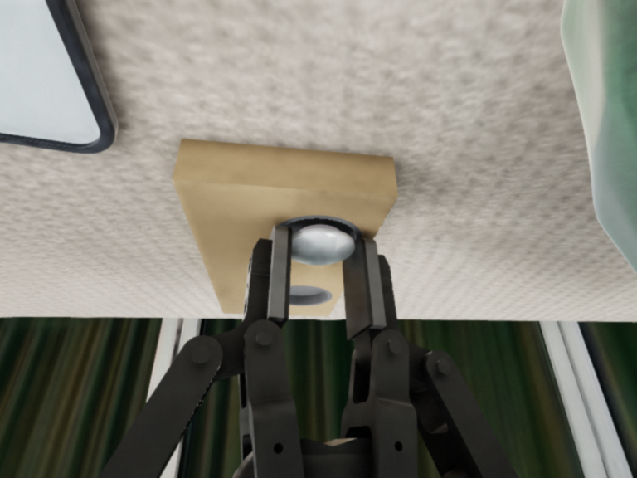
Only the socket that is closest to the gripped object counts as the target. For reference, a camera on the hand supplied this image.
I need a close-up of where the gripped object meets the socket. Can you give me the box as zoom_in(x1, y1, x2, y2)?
zoom_in(250, 150, 400, 300)
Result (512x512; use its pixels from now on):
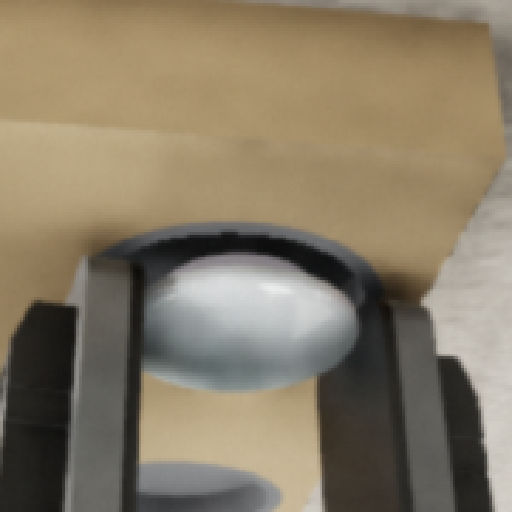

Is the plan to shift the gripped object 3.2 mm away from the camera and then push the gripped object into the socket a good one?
Yes. It's already straight, so go ahead.
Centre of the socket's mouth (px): (227, 302)
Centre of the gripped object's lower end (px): (237, 294)
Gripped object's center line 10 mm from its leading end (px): (238, 366)
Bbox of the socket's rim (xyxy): [91, 233, 363, 359]
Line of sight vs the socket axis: 62°
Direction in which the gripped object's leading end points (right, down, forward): [-0.02, -0.87, 0.49]

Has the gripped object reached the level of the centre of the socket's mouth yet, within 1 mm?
Yes
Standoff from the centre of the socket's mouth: 0.5 mm
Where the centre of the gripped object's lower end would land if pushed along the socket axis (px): (237, 290)
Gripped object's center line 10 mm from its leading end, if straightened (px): (237, 367)
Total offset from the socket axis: 3.4 mm
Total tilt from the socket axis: 2°
